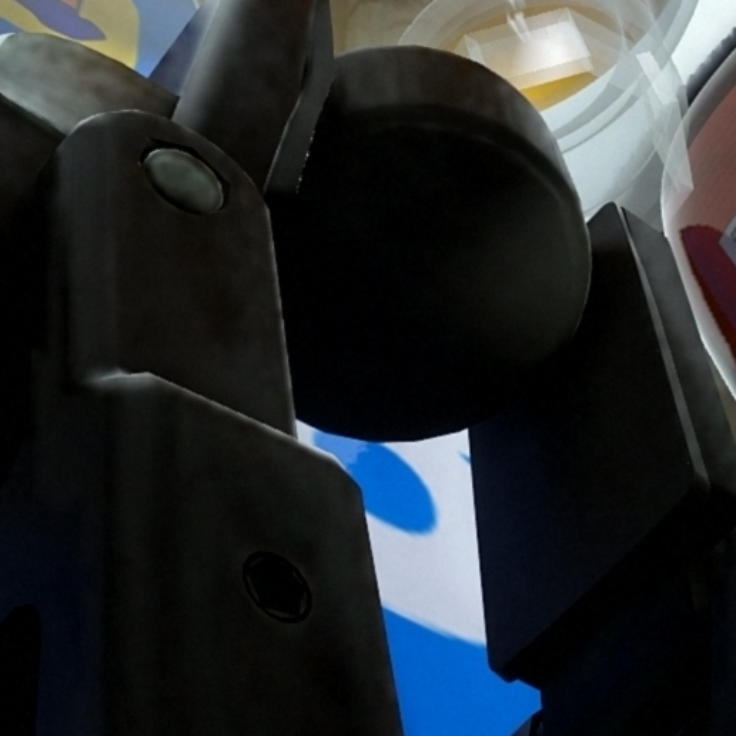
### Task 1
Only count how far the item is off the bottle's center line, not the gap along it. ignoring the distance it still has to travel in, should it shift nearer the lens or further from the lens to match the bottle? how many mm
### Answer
further from the lens, 4.7 mm
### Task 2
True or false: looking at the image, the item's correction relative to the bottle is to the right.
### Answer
True
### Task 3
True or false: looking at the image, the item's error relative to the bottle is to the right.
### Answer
False
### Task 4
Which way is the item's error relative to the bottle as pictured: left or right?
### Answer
Left
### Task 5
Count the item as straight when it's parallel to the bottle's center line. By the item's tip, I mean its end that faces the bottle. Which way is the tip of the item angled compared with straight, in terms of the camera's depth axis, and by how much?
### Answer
Away from the camera, 7°
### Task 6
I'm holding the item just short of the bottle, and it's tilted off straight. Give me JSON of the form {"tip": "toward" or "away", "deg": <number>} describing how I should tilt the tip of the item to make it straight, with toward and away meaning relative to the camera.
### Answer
{"tip": "toward", "deg": 7}
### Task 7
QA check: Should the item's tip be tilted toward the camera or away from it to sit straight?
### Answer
The tip should be tilted 7° toward the camera.
